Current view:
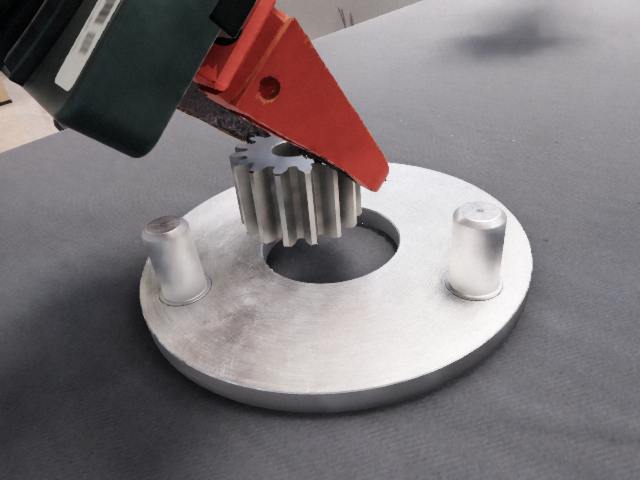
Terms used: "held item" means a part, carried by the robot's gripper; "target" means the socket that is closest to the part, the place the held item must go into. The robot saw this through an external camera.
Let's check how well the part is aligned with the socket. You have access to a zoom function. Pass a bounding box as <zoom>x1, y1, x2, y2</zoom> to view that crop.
<zoom>190, 80, 550, 440</zoom>
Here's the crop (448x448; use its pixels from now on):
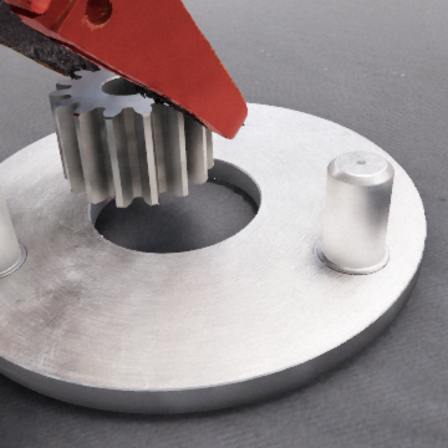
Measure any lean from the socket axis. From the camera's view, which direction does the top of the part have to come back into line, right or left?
Left
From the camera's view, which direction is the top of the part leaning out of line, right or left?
Right
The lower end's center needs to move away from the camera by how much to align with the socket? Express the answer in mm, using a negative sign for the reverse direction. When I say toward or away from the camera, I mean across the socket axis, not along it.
-0.8
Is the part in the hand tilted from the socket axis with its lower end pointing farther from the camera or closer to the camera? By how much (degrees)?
1.5° closer
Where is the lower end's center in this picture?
[138, 168]
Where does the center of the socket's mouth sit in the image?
[174, 198]
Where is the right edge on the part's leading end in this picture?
[212, 160]
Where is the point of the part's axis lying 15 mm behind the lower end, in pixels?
[133, 120]
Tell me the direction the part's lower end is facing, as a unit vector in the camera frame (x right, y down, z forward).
[0.08, 0.85, 0.52]
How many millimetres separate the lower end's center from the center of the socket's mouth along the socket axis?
11.4 mm
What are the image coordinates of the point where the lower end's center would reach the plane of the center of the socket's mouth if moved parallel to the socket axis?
[143, 201]
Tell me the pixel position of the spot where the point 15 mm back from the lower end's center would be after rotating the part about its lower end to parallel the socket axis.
[131, 121]
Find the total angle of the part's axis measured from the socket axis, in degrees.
2.3
